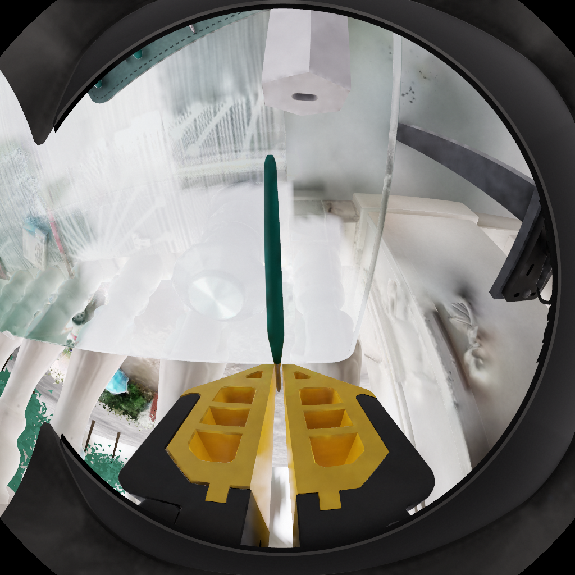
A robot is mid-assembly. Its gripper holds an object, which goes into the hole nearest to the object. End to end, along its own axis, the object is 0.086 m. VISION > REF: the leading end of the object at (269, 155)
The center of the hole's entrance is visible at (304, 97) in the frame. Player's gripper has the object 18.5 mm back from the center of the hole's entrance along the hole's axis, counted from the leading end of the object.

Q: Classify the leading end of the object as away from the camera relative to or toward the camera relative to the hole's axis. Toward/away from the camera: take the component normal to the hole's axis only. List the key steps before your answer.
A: Leading end at (269, 155), hole at (304, 97)
Gap along the axis ≈ 18.5 mm
Pushed straight in, it lands at (273, 102)
Its miss has a component of 7.1 px away from the camera
Scale that way ≈ 1.5 px/mm
Offset = 7.1 / 1.5 = 4.7 mm
Answer: Away
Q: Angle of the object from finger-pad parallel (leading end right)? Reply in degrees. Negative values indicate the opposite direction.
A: -1
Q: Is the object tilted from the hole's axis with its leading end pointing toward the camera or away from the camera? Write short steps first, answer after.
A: If it were straight, the object would be seen about 73° from end-on
It's seen about 79° from end-on
Its tail end leans 79 - 73 = 6° away from the camera, so its leading end points toward the camera
Answer: Toward
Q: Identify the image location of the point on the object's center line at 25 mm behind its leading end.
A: (272, 236)
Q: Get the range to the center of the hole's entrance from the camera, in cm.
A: 8.2 cm
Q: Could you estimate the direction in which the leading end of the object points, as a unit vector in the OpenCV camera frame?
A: [-0.03, -0.94, -0.33]
